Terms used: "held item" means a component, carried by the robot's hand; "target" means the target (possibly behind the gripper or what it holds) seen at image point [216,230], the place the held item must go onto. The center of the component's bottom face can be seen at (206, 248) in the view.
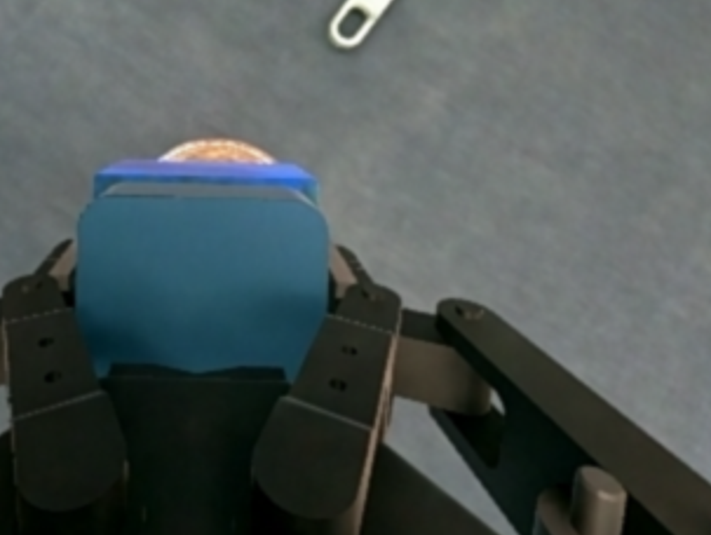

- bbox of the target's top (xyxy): [124, 137, 308, 326]
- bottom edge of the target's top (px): (216, 327)
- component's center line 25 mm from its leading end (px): (204, 273)
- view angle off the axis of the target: 7 degrees
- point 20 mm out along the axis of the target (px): (216, 236)

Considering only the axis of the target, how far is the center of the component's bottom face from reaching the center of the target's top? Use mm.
Can't tell exactly when looking along the axis: probably 23 to 45 mm. A side view would help.
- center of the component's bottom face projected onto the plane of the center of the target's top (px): (207, 232)

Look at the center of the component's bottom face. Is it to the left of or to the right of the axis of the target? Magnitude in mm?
left, 3.9 mm

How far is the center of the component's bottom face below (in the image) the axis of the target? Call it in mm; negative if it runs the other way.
1.1

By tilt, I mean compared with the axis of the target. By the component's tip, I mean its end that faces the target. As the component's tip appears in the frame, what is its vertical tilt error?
Tip tilted up

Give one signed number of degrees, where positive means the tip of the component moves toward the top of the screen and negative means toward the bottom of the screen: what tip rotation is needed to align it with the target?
-7
